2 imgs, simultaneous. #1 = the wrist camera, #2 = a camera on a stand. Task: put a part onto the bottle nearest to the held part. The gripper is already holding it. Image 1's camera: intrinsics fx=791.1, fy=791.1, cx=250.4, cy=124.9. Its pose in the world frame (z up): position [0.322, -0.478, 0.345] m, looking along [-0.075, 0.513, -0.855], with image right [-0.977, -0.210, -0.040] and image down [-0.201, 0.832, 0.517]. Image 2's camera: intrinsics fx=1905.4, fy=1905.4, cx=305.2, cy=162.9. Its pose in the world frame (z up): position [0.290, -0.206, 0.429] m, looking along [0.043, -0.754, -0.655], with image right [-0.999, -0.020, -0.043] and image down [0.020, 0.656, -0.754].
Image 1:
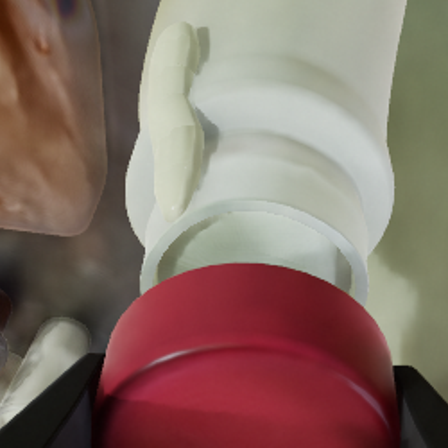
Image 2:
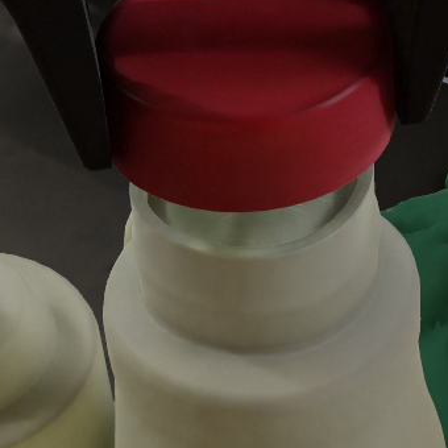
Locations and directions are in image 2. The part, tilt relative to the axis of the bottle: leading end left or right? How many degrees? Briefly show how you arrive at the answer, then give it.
Leading end at (248, 117)
10 mm back along its center line: (243, 55)
If it were straight, that would be at (243, 56)
The difference has a component of 0.2 px left
At about 7.93 px/mm, that's 0.2 / 7.93 = 0.0 mm
Its rear end leans asin(0.0 / 10) = 0° that way
=> 0°
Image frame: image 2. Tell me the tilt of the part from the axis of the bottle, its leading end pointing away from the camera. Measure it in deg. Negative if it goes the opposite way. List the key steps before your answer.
If it were straight, the part would be seen about 51° from end-on
It's seen about 53° from end-on
Its rear end leans 53 - 51 = 2° away from the camera, so its leading end points towards the camera
=> -2
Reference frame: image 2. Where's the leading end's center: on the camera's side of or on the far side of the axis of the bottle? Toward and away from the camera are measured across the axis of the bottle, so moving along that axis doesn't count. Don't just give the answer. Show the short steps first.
Image 2: leading end at (248, 117), bottle at (247, 170)
Image 1: leading end at (248, 373), bottle at (249, 291)
Let g be the gap along the axis, d the offset away from image 2's camera, and s the offset to the right in image 2
s ≈ 0.7 mm
In image 2 it looks 6.8 mm out along the axis: 0.75 g + 0.66 d = 6.8
In image 1 it looks 10.8 mm out along the axis: 0.68 g - 0.73 d + 0.05 s = 10.8
Solving: g = 12.1 mm, d = -3.5 mm
=> Camera's side
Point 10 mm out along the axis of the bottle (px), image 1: (246, 343)
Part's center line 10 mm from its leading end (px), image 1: (245, 435)
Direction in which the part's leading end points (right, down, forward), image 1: [0.04, -0.49, 0.87]
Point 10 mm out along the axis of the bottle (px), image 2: (242, 113)
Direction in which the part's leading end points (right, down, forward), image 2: [0.05, 0.78, 0.63]
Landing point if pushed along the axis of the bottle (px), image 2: (254, 187)
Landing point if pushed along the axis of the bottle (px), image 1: (252, 309)
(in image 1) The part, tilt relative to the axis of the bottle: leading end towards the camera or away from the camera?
Away
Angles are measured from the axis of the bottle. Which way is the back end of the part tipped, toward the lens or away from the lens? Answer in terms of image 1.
Toward the lens
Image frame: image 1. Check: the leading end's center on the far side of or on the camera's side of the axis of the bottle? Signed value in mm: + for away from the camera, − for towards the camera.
3.5
